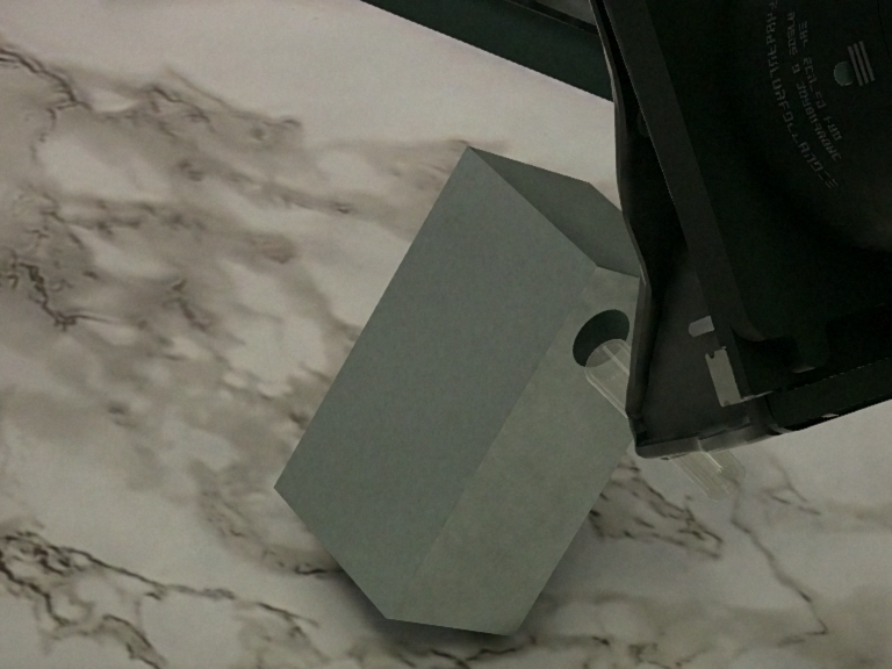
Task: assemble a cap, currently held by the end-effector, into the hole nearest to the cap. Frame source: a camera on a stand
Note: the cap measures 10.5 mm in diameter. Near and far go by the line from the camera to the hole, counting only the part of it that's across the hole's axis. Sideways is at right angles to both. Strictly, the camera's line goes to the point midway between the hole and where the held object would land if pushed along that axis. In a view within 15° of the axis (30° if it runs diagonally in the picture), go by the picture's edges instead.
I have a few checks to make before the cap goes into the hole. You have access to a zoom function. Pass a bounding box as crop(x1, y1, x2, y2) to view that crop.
crop(510, 250, 700, 440)
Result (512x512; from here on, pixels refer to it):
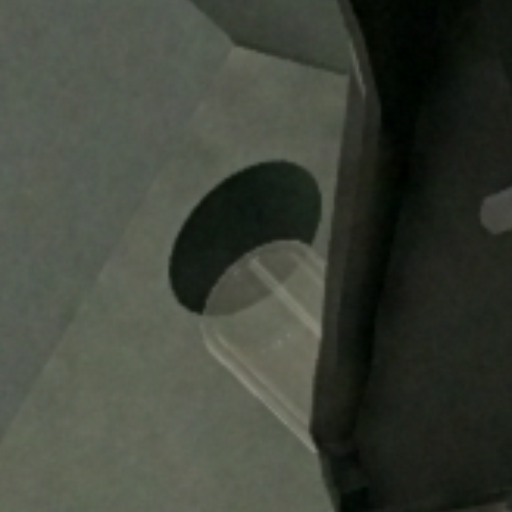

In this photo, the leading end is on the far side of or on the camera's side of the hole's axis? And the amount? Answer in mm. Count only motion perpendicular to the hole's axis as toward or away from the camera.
5.1 mm to the camera's side

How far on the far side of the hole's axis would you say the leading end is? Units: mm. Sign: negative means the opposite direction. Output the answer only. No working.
-5.1

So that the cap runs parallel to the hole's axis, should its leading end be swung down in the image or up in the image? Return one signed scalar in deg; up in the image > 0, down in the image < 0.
-1

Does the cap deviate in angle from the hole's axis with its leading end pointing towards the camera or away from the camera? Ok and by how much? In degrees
1° towards
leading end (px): (260, 298)
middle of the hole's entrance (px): (245, 238)
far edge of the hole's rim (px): (287, 279)
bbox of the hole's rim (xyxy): [168, 160, 321, 316]
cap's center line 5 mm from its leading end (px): (298, 337)
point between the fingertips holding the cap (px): (368, 316)
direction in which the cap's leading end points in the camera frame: [-0.52, -0.55, 0.65]
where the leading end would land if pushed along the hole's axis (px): (191, 232)
